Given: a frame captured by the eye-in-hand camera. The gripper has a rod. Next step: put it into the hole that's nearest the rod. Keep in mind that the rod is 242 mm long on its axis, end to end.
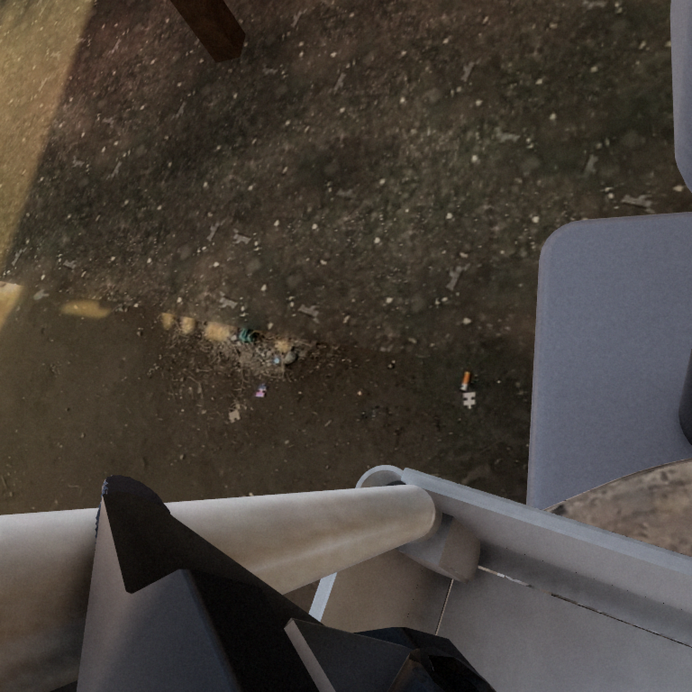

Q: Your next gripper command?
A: Tilt the rod's back end 9.2° up in the image and 7.6° away from the camera, pivoting on its leading end. Move the rod 9.6 mm away from the camera. Then guide it straight in.
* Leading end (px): (409, 511)
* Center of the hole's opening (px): (383, 497)
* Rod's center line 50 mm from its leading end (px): (347, 526)
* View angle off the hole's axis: 21.3°
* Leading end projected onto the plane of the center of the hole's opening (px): (412, 513)
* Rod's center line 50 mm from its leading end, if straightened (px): (337, 474)
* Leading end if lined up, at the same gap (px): (380, 495)
